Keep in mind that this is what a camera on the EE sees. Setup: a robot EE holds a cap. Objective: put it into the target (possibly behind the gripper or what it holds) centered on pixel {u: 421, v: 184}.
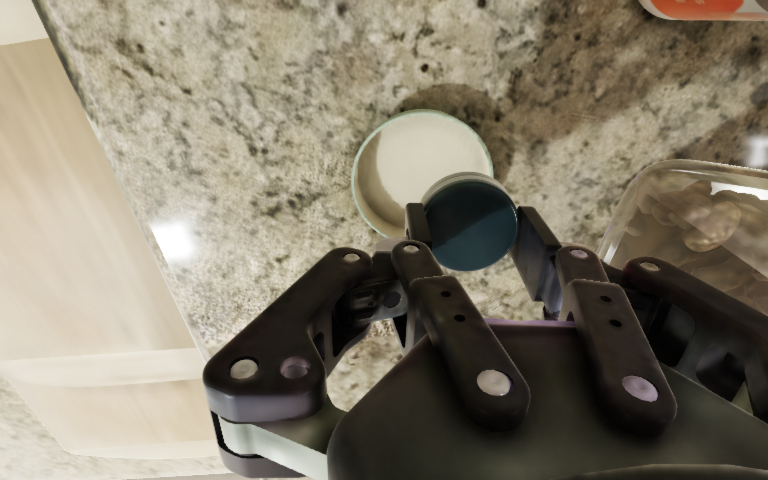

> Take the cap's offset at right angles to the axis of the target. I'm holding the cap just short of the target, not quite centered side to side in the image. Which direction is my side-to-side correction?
Leftward.
